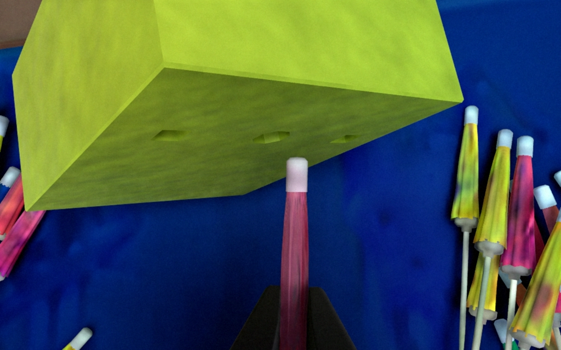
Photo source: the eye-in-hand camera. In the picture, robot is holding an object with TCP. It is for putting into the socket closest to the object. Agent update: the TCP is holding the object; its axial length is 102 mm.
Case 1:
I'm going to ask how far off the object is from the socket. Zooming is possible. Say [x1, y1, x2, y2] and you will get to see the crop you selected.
[200, 50, 410, 260]
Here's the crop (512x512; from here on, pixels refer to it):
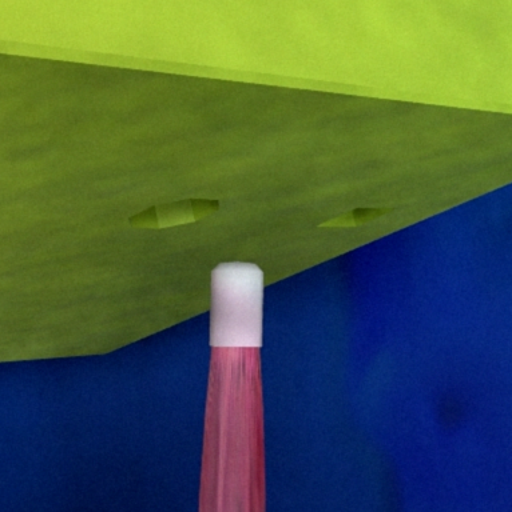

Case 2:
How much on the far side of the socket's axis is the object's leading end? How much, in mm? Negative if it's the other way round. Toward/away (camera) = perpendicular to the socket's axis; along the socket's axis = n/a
-2

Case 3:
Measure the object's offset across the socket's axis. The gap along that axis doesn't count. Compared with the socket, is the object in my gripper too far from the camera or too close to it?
It's too close to the camera.

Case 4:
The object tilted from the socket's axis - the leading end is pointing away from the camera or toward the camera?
Toward

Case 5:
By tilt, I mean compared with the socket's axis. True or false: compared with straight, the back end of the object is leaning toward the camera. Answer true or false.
false

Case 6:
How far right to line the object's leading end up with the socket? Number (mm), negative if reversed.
-5

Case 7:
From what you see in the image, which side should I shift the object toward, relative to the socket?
The left

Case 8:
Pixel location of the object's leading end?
(237, 261)

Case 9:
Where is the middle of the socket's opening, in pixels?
(174, 214)

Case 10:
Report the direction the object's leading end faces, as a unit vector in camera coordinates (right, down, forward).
[0.02, -1.00, 0.01]

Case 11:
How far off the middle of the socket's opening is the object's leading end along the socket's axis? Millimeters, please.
7 mm

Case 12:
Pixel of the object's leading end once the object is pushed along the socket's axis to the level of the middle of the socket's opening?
(224, 198)
